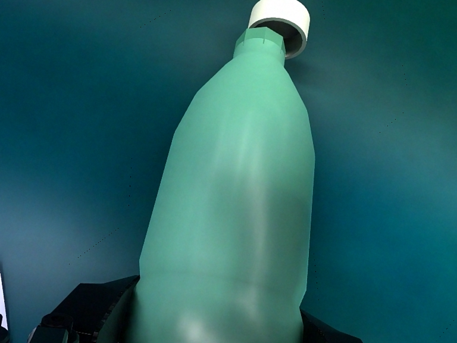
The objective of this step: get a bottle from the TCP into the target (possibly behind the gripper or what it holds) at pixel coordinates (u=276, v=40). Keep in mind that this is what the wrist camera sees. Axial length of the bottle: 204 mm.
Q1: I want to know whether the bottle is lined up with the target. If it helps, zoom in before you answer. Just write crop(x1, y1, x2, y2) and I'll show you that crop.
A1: crop(140, 0, 380, 240)
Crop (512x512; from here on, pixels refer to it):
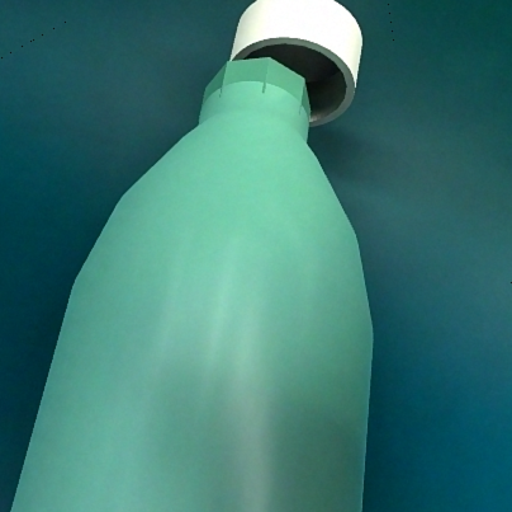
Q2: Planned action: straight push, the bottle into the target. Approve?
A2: Not yet. Tilt the bottle's rear end 7° to the far side, pivoting on its leading end. Move the bottle 6.8 mm right. Then guide it straight in.
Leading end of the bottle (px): [258, 99]
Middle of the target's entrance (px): [290, 85]
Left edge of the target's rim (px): [234, 75]
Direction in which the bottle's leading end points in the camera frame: [0.16, -0.86, 0.48]
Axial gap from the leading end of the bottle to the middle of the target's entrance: 5.5 mm
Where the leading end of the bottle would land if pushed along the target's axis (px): [262, 80]
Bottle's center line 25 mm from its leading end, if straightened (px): [239, 187]
